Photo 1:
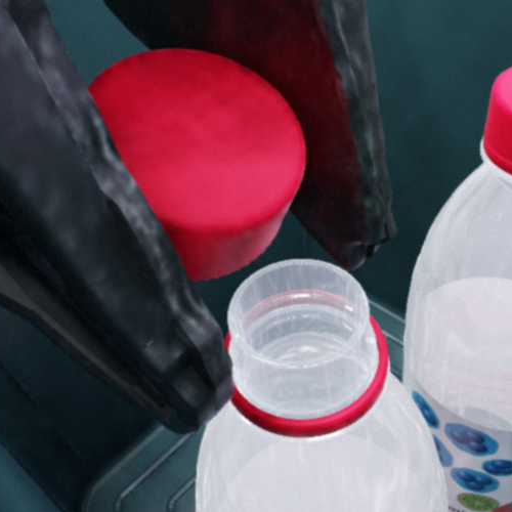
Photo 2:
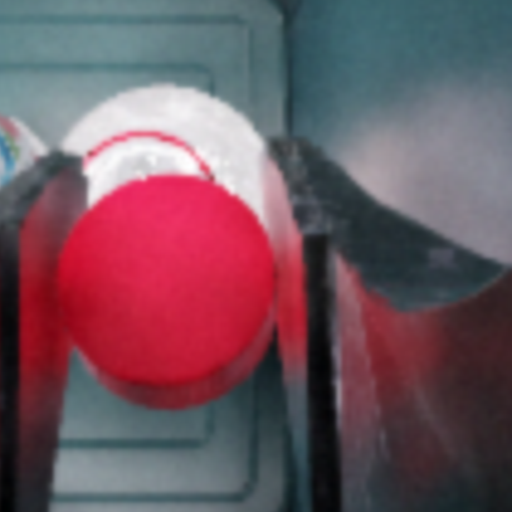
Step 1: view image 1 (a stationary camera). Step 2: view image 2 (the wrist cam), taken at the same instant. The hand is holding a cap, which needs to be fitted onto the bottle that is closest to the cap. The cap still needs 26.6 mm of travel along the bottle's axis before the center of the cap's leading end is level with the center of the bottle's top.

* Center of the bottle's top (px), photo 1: (297, 308)
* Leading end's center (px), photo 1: (182, 185)
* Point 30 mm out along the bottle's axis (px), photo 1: (282, 171)
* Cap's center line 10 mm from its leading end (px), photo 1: (192, 144)
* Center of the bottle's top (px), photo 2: (136, 210)
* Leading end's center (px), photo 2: (174, 301)
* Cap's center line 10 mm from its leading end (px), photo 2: (167, 277)
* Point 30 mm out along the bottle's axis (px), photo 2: (116, 215)
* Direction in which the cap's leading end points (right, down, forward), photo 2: [0.05, 0.57, 0.82]
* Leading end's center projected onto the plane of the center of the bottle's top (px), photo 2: (182, 282)
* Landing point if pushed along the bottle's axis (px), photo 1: (212, 301)
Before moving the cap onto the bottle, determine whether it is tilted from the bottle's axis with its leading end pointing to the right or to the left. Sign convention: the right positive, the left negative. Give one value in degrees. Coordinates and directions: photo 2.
3
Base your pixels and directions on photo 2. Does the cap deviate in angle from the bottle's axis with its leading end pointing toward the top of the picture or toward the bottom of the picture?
Down
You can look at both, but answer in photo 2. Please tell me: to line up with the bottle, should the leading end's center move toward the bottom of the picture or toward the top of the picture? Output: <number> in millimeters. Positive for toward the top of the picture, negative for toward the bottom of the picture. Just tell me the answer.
13
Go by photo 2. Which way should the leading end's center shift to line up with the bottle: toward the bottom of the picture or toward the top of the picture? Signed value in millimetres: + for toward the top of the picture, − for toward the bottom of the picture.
13
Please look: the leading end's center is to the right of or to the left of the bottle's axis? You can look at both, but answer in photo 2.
Right
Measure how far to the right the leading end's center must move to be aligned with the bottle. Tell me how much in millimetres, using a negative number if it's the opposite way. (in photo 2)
-9
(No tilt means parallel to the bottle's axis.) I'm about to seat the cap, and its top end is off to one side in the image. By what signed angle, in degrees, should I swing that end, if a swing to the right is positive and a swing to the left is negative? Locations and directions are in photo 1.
-18°
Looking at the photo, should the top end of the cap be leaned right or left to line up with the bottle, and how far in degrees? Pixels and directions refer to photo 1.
Left, 18°
